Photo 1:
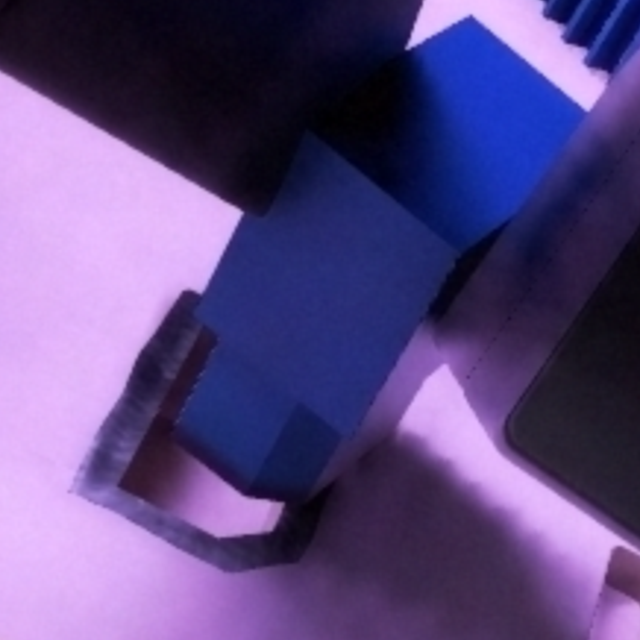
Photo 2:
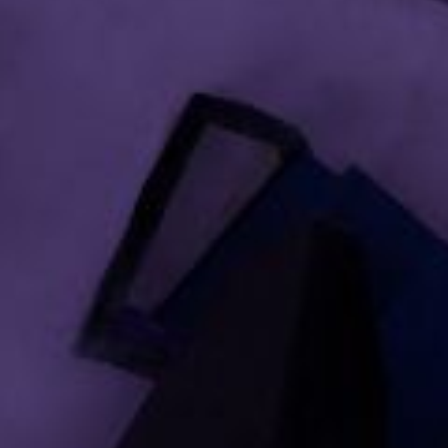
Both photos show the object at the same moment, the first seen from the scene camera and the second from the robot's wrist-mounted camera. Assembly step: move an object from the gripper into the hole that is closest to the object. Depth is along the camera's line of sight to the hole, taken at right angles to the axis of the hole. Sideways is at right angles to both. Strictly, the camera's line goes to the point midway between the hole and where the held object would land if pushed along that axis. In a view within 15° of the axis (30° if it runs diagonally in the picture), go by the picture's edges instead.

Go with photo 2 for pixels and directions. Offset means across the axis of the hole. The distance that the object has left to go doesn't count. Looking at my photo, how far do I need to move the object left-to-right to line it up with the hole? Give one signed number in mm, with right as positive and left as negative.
-2 mm
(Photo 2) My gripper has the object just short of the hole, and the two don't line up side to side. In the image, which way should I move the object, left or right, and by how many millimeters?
Left, 2 mm
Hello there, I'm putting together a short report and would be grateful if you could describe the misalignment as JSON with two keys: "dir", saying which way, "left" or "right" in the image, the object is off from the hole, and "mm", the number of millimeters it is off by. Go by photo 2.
{"dir": "right", "mm": 2}
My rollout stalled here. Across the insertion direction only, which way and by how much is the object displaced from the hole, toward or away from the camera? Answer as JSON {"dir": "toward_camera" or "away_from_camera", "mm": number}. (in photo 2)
{"dir": "away_from_camera", "mm": 2}
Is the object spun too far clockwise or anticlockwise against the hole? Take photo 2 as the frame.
clockwise
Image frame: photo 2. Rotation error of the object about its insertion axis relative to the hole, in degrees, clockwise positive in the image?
+17.5
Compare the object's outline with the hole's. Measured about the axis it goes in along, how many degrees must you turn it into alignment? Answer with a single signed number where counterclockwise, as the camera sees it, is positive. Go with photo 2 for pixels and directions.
+17.5 degrees
